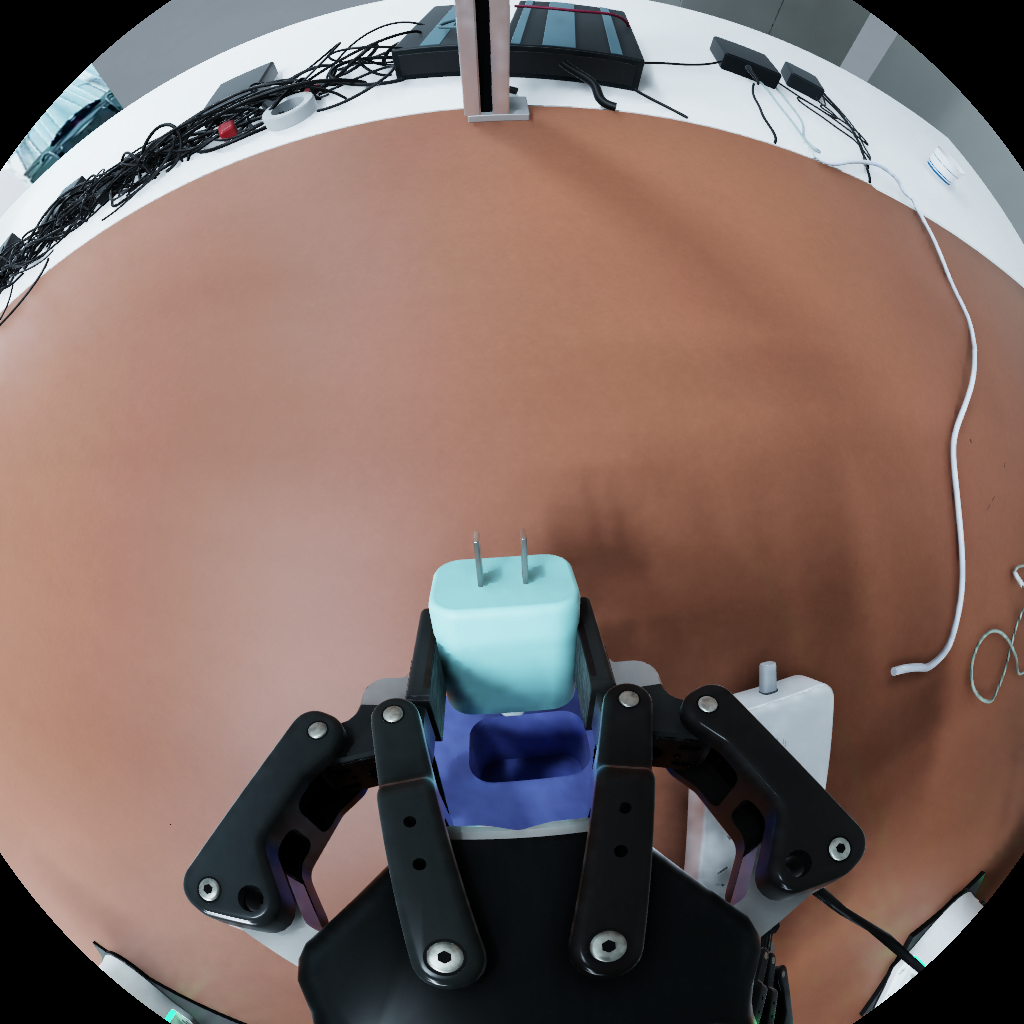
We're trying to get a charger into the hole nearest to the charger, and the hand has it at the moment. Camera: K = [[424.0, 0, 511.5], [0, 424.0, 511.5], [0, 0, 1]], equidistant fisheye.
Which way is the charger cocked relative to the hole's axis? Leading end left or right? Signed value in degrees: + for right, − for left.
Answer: -1.4
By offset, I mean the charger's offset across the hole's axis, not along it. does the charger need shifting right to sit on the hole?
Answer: yes
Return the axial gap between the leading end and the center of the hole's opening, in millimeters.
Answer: 10.2
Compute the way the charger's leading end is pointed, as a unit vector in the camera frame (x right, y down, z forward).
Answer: [0.05, 0.91, 0.41]
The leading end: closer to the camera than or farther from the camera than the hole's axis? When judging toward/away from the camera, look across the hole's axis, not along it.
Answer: farther
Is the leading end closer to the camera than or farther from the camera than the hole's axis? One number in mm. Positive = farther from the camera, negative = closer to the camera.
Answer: 9.2
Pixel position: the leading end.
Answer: (512,711)
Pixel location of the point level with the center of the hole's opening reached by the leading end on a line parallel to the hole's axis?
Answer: (514,727)
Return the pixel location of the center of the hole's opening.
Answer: (528,745)
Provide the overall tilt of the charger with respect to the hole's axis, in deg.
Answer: 1.5
